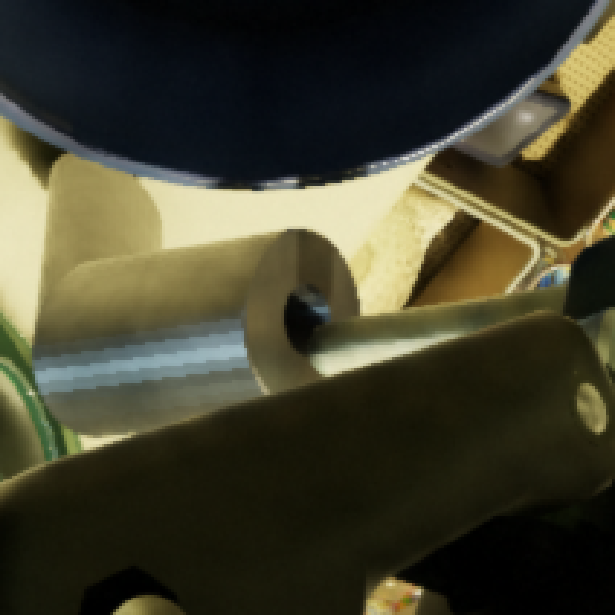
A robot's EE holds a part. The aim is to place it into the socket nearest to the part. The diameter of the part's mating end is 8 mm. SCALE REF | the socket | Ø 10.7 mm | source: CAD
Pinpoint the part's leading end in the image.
(330, 349)
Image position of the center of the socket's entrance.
(307, 319)
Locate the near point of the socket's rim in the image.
(284, 322)
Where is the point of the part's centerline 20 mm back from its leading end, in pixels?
(420, 336)
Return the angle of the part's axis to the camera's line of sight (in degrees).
37
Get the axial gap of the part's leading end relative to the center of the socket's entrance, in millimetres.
3.5
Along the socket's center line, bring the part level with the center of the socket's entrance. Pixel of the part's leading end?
(310, 351)
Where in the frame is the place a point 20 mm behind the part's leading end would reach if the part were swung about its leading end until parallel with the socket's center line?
(447, 334)
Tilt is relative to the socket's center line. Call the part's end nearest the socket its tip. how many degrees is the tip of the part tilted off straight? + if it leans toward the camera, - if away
-17°
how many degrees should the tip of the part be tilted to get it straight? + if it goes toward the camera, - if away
+17°
